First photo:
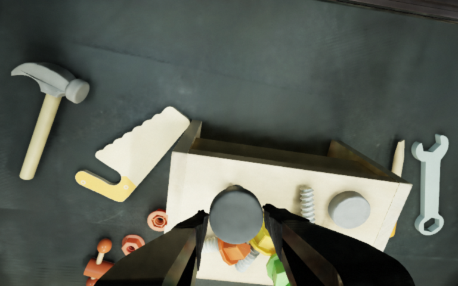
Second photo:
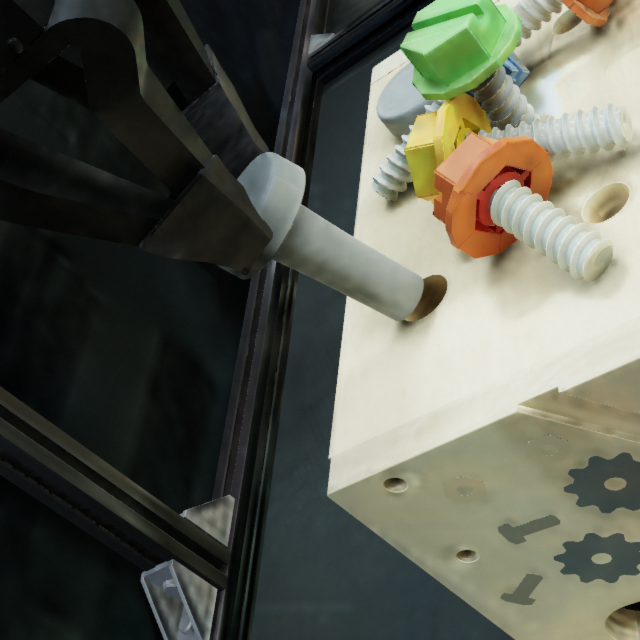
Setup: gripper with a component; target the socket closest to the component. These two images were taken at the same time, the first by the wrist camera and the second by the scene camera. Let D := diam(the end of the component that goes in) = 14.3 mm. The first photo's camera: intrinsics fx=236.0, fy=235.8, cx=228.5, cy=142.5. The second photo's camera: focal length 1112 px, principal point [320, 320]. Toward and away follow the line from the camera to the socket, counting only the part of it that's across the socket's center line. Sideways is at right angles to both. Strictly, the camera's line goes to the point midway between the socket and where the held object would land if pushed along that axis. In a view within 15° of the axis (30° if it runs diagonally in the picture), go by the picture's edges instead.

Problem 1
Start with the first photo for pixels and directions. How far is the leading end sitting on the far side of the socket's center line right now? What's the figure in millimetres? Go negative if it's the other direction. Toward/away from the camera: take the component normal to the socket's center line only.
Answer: -2

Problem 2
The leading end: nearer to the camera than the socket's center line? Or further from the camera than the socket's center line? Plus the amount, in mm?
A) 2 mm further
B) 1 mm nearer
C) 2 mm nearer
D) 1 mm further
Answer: C

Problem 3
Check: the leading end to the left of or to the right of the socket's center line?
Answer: left

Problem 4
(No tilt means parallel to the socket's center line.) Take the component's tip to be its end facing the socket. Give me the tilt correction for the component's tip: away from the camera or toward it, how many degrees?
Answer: Toward the camera, 15°

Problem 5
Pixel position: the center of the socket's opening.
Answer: [235, 193]

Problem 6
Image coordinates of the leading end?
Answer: [232, 193]

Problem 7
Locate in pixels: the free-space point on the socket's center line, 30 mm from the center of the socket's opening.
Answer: [238, 214]

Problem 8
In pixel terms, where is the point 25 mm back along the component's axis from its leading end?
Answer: [234, 203]

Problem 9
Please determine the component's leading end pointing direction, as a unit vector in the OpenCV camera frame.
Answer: [-0.03, -0.04, 1.00]

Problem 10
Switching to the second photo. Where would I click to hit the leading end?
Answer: [408, 298]

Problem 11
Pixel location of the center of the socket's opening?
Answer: [423, 297]

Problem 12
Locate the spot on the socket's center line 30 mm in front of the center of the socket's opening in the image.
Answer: [356, 229]

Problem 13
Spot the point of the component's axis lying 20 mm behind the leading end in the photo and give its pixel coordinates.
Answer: [349, 266]

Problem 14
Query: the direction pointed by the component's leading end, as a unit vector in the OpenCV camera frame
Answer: [0.82, 0.43, 0.38]

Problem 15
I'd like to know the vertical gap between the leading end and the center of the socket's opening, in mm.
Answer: 4

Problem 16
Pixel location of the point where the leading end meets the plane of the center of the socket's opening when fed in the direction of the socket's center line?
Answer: [418, 308]

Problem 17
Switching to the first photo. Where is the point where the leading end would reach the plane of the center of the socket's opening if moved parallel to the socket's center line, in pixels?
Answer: [232, 191]

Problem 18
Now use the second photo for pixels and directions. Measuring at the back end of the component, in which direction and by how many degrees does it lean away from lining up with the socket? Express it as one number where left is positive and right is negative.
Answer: +15°

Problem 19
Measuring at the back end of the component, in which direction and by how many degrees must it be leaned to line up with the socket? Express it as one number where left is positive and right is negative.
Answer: -15°
